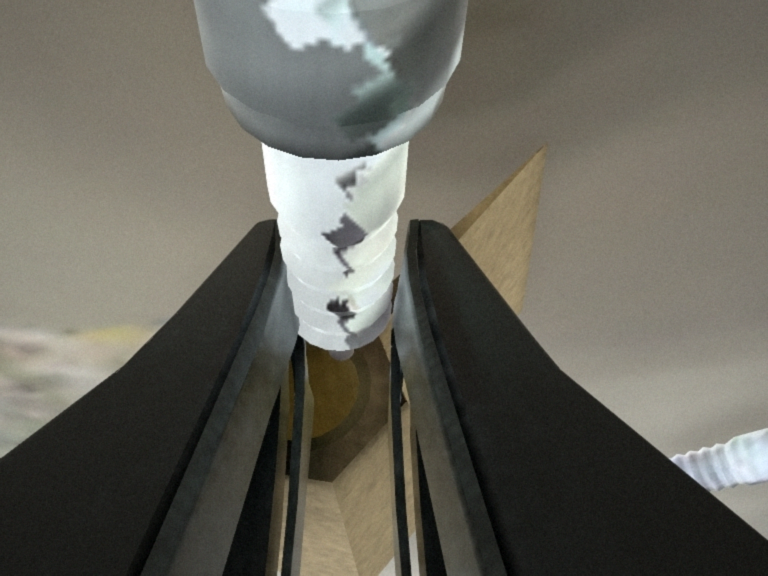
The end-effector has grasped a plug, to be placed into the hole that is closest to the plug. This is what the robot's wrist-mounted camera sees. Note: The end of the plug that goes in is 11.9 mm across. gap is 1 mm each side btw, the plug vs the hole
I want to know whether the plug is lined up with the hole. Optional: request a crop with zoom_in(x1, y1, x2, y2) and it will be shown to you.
zoom_in(100, 50, 510, 460)
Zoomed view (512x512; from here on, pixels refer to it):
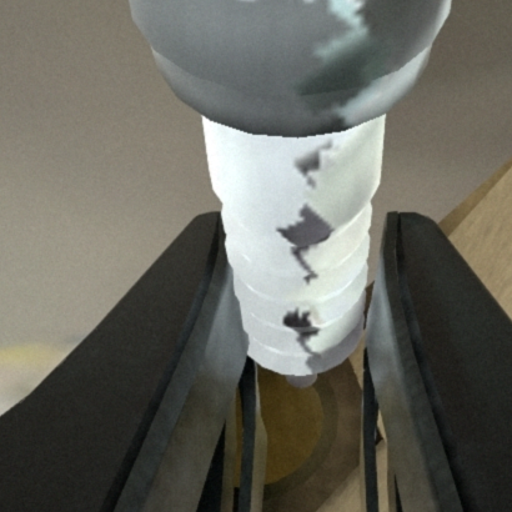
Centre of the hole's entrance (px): (250, 420)
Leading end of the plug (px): (301, 373)
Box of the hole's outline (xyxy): [179, 359, 322, 487]
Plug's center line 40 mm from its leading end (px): (292, 32)
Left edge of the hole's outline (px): (178, 438)
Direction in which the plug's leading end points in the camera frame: [-0.03, 0.57, 0.82]
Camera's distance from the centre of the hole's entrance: 9.6 cm
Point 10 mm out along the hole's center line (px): (234, 365)
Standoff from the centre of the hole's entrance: 5.3 mm
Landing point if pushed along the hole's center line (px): (306, 402)
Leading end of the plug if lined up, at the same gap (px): (242, 392)
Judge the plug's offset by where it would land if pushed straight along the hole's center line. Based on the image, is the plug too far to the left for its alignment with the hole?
No
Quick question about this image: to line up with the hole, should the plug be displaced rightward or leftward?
It should be displaced leftward.
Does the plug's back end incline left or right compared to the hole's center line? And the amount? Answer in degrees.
Right, 5 deg
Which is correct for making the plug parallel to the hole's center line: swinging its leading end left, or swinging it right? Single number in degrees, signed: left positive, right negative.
-5
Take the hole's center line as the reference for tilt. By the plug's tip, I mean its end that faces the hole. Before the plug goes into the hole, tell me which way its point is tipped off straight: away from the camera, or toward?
Away
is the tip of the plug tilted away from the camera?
yes
